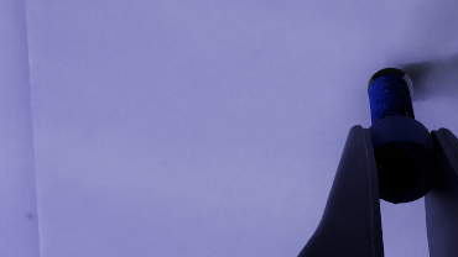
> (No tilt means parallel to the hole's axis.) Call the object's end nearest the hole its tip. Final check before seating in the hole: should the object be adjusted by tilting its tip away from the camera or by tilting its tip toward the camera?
It should be adjusted by tilting its tip 7° away from the camera.
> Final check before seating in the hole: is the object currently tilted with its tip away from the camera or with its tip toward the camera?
It is tilted with its tip 7° toward the camera.
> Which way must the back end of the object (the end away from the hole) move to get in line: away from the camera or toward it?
Toward it
